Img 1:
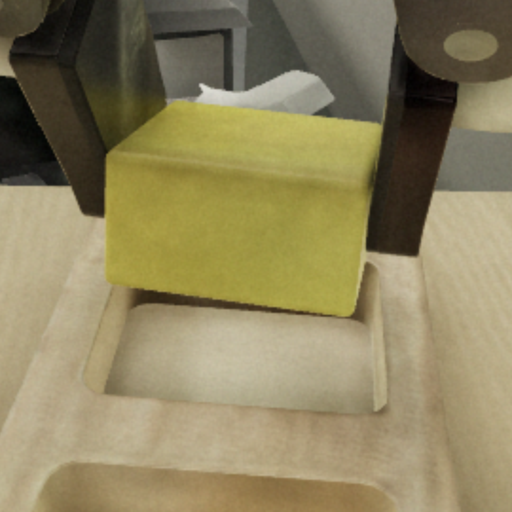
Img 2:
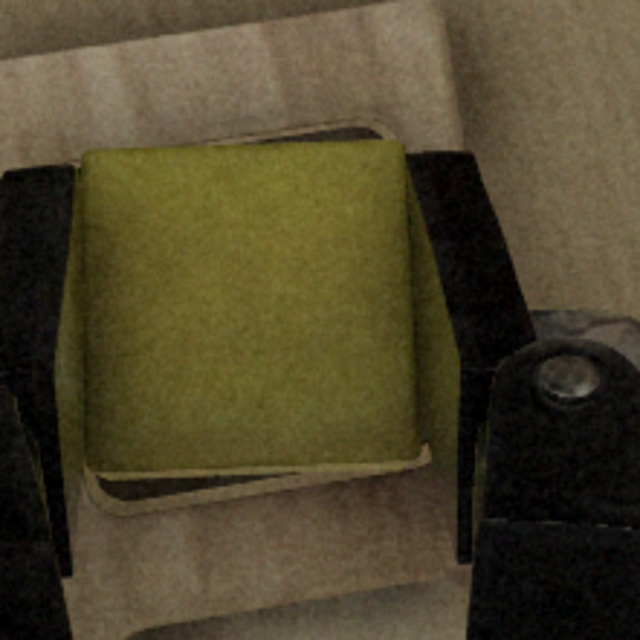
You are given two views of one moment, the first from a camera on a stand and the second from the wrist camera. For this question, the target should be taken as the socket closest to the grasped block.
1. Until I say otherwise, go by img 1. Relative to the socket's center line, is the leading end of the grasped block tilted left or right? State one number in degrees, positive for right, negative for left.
-1
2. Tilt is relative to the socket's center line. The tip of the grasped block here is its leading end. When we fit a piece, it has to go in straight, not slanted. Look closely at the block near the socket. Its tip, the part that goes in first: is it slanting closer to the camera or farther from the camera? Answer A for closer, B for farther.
A
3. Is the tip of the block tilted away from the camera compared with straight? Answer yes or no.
no
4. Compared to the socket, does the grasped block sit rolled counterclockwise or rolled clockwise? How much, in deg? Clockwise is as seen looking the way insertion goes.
7 degrees clockwise
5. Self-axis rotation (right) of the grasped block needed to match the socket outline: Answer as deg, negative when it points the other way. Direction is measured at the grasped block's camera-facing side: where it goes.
+7
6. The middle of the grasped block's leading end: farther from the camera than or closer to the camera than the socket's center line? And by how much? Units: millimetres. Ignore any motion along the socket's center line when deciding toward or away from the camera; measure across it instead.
1 mm closer
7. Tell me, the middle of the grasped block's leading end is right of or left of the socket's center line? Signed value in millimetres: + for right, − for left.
0
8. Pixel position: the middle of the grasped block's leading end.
[249, 259]
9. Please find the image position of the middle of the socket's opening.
[243, 317]
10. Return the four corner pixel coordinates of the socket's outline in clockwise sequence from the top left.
[129, 239], [378, 259], [389, 416], [71, 391]
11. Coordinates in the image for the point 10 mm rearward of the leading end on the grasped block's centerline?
[254, 189]
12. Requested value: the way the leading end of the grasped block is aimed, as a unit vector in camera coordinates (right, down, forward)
[-0.08, 0.92, 0.38]
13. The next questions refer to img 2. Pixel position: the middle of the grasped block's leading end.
[249, 324]
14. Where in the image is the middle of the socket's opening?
[242, 316]
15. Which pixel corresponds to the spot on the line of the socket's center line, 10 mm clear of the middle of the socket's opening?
[244, 319]
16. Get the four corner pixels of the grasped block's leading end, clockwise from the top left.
[93, 182], [393, 172], [408, 468], [99, 480]
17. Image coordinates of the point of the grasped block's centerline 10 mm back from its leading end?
[249, 311]
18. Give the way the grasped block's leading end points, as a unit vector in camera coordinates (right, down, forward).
[-0.03, 0.20, 0.98]
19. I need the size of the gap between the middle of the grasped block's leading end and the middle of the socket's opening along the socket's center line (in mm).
10
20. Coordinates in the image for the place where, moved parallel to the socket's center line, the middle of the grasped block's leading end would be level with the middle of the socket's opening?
[247, 320]
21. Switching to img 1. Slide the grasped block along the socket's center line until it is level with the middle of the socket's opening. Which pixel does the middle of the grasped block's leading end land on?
[246, 319]
